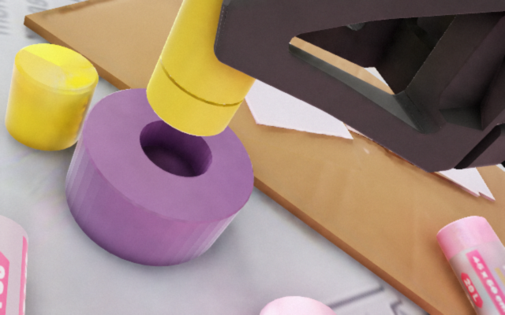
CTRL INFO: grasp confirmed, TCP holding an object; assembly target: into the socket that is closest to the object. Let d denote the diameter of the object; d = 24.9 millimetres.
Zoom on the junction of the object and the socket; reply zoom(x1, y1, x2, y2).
zoom(40, 60, 260, 280)
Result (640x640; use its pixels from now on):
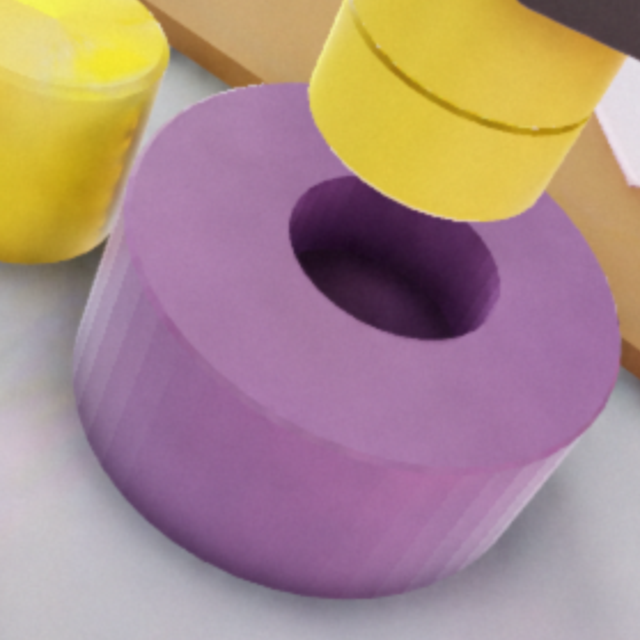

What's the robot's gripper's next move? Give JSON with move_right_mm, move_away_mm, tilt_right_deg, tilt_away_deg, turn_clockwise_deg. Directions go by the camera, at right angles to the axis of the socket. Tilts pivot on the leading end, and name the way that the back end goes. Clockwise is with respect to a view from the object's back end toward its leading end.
{"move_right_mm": 3.3, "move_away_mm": 10.5, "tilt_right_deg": 0, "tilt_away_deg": 1, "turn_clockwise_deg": 0}

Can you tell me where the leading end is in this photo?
(429, 135)

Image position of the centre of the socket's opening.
(399, 254)

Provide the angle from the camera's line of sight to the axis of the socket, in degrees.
49 degrees

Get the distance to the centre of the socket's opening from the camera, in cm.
13.9 cm

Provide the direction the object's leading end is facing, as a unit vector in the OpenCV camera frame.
[-0.48, 0.64, 0.60]

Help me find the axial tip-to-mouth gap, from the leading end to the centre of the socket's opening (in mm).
25 mm

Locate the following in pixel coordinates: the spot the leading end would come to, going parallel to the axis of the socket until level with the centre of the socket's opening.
(344, 294)
